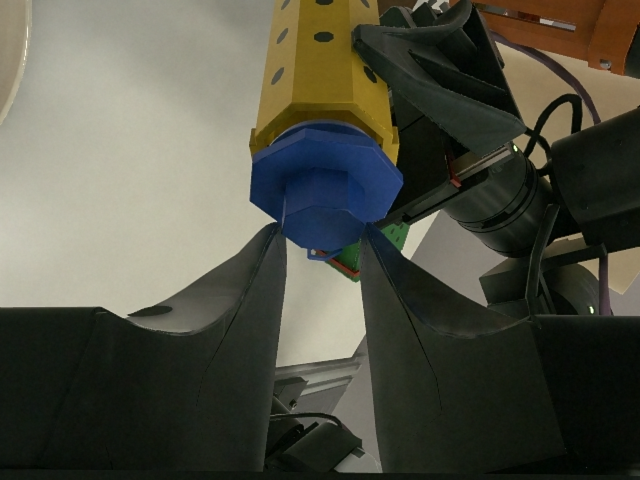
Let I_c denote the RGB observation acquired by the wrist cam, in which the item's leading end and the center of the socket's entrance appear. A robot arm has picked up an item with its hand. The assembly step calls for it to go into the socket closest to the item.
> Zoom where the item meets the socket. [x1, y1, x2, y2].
[220, 40, 440, 260]
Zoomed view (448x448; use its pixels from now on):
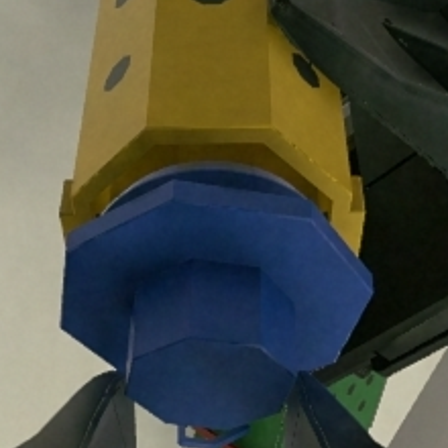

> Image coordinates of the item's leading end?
[212, 238]

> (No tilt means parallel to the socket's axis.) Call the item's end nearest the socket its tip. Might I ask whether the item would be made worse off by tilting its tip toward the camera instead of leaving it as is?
Yes

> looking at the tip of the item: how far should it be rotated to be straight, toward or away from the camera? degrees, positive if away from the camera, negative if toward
+5°

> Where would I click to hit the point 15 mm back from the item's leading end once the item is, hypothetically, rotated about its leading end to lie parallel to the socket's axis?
[211, 307]

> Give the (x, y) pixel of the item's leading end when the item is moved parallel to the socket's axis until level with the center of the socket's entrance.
[212, 217]

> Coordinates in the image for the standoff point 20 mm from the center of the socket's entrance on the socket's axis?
[210, 328]

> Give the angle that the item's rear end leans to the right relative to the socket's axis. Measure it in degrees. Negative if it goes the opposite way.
0

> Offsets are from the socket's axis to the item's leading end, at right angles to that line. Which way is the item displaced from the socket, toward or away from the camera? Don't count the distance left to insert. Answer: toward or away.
toward

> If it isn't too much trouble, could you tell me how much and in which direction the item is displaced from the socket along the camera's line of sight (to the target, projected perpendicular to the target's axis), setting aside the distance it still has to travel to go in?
5.0 mm toward the camera

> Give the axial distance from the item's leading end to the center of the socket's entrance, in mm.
5.0

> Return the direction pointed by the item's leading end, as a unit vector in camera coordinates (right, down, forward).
[0.02, -0.86, 0.52]

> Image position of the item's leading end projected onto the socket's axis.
[211, 260]

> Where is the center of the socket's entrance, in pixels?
[211, 239]

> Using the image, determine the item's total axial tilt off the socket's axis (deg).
5
